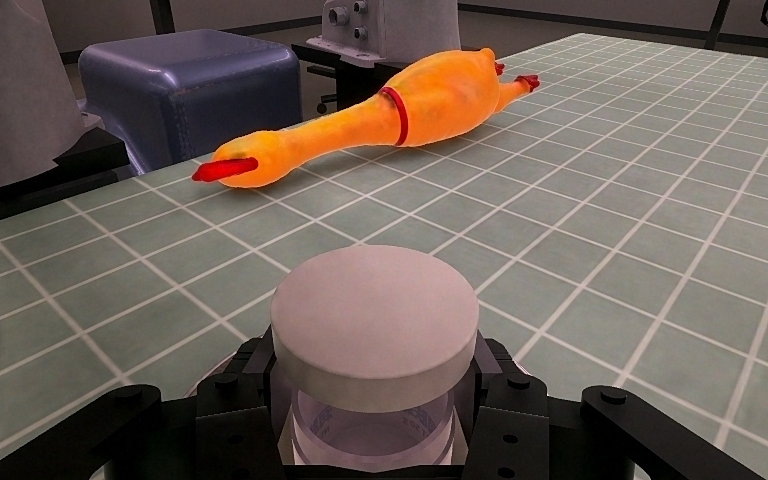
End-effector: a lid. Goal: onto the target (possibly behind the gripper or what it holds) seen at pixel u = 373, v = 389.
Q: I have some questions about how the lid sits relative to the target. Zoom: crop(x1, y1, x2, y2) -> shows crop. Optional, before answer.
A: crop(250, 180, 550, 480)
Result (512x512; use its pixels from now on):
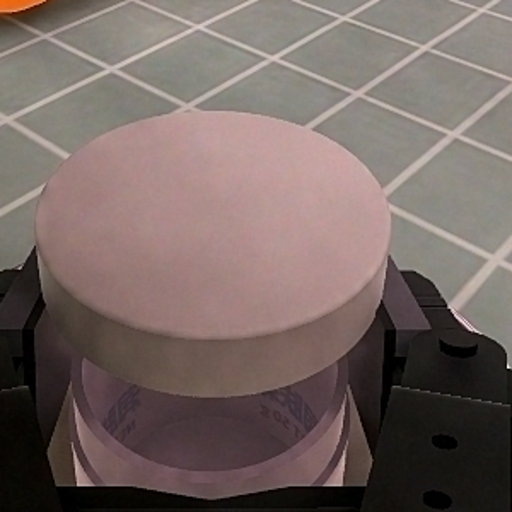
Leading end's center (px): [213, 260]
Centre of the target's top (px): [210, 357]
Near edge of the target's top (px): [208, 482]
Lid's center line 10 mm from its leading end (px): [213, 210]
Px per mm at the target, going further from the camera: 4.7
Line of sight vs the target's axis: 42 degrees
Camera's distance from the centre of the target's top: 14.8 cm
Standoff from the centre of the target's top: 18.1 mm
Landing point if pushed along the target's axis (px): [212, 342]
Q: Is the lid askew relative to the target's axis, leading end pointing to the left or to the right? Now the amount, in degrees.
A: 0 degrees
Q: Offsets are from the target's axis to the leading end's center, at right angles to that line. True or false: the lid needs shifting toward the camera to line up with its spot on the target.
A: True
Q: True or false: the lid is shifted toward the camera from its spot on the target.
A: False
